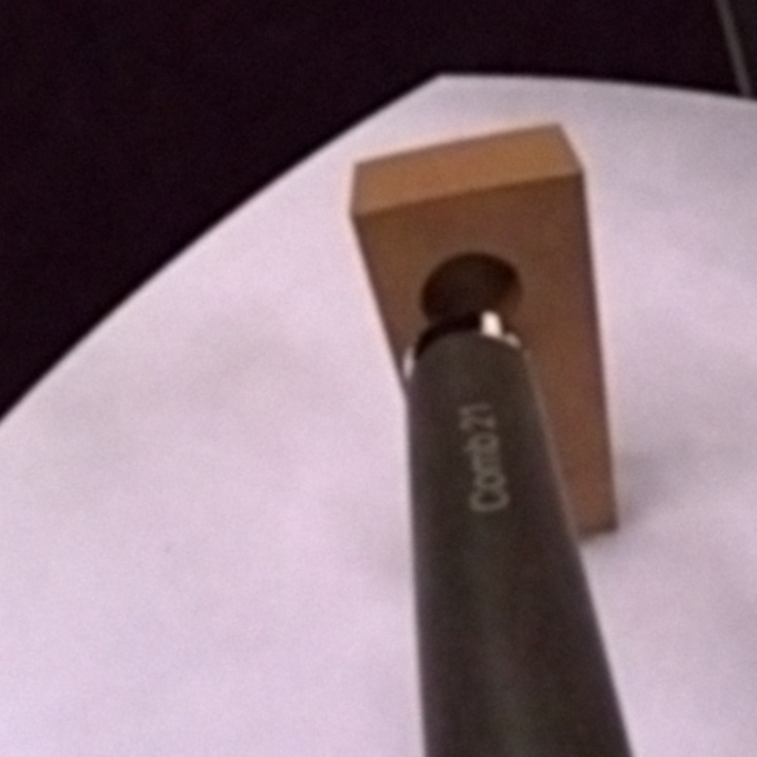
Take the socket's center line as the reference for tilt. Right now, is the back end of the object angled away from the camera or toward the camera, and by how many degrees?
Toward the camera, 5 degrees
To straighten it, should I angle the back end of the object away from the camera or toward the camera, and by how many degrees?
Away from the camera, 5 degrees
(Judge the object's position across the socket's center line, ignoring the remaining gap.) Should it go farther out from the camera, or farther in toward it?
Farther out from the camera, 7.2 mm.
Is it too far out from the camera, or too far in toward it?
Too far in toward the camera, 7.2 mm.
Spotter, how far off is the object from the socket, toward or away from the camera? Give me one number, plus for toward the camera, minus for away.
+7.2 mm
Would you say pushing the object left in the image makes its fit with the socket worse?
Yes
